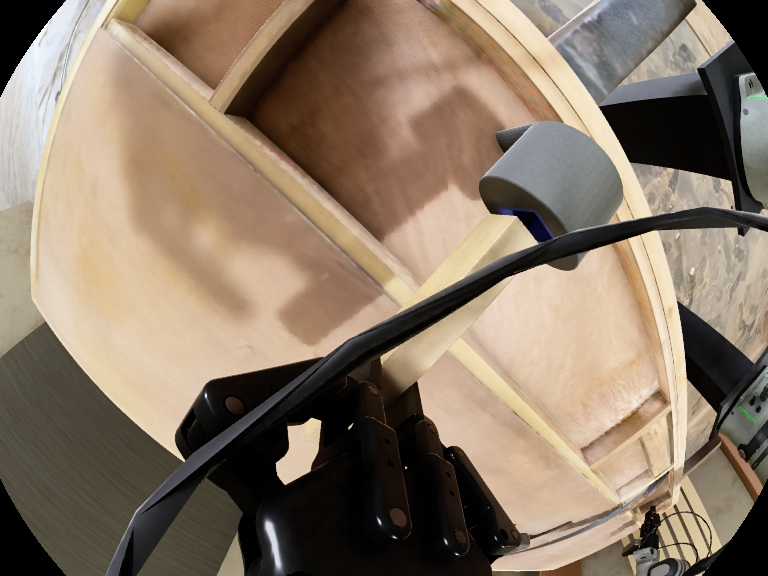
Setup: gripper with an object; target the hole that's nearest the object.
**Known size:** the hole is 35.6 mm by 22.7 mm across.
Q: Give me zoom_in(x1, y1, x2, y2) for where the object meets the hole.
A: zoom_in(350, 160, 610, 420)
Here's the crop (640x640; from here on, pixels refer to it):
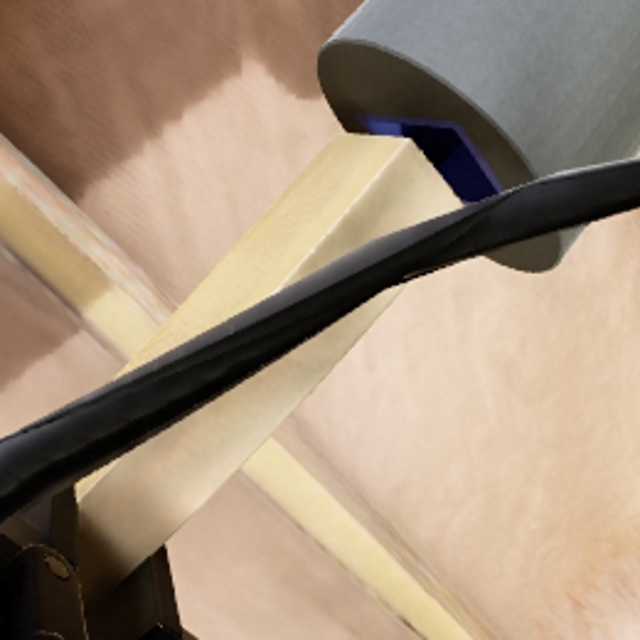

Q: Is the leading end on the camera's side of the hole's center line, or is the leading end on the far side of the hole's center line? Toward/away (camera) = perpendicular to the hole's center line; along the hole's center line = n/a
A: far side

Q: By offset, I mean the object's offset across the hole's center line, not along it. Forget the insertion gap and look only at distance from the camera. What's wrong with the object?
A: Too far from the camera.

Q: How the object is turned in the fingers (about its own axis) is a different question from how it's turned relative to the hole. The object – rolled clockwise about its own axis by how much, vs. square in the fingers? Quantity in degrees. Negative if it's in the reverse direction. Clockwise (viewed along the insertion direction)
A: 2

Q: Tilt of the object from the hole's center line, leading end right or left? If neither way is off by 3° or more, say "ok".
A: ok

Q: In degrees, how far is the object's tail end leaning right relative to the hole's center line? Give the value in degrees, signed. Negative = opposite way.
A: 1

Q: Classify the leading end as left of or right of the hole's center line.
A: left

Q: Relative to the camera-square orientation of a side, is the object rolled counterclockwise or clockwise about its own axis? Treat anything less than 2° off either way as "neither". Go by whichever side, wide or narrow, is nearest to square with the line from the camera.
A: clockwise

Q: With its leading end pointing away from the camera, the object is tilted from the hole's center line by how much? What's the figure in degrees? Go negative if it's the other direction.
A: -1
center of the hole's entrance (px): (434, 162)
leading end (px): (398, 167)
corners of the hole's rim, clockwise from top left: (364, 120), (454, 129), (511, 212), (418, 189)
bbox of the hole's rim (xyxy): [364, 120, 511, 212]
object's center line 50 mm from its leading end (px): (249, 338)
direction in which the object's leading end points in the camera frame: [0.67, -0.74, -0.12]
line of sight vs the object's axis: 72°
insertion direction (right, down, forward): [0.68, -0.72, -0.11]

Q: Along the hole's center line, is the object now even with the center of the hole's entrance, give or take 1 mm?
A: no
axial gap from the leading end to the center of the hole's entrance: 5.7 mm
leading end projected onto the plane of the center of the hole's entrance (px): (414, 150)
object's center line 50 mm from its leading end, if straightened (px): (246, 334)
